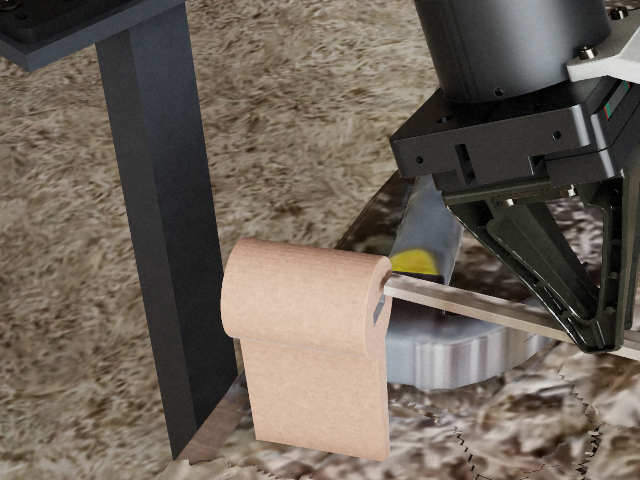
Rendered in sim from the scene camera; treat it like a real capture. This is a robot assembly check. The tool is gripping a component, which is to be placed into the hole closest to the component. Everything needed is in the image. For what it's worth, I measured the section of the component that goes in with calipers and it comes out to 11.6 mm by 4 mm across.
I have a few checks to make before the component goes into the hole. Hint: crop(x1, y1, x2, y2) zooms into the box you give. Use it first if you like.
crop(350, 230, 510, 390)
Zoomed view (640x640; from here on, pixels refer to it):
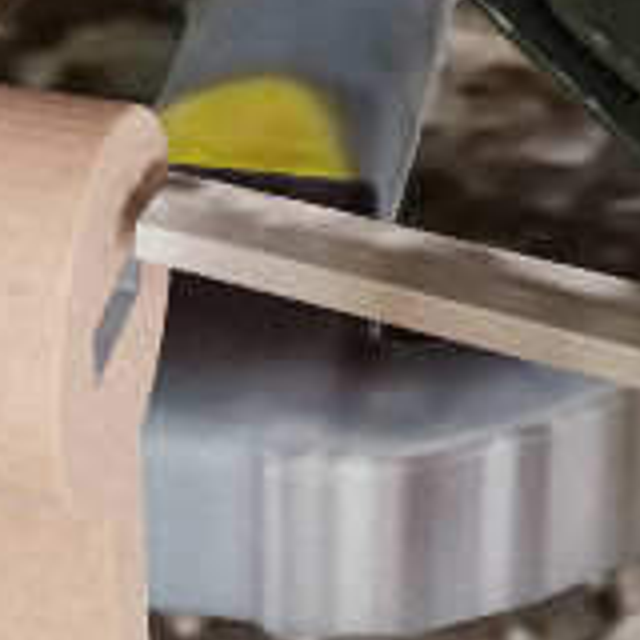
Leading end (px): [148, 212]
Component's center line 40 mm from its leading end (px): [569, 317]
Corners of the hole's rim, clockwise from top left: [135, 244], [137, 289], [99, 377], [96, 332]
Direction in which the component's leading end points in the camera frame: [-0.91, -0.22, 0.34]
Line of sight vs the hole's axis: 76°
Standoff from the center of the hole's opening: 2.3 mm
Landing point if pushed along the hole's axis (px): [123, 209]
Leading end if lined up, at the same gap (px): [141, 314]
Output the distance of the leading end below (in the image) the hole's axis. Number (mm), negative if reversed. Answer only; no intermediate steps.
-9.2
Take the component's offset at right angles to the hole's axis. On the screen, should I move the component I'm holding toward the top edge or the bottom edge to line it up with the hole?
bottom
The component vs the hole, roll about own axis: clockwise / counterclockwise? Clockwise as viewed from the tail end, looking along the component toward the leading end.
Clockwise
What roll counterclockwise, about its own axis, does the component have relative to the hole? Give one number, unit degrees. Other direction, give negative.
-12
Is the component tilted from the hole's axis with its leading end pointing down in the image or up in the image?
Up
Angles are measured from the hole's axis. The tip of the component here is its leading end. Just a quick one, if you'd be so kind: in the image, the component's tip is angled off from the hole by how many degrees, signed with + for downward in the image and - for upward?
-6°
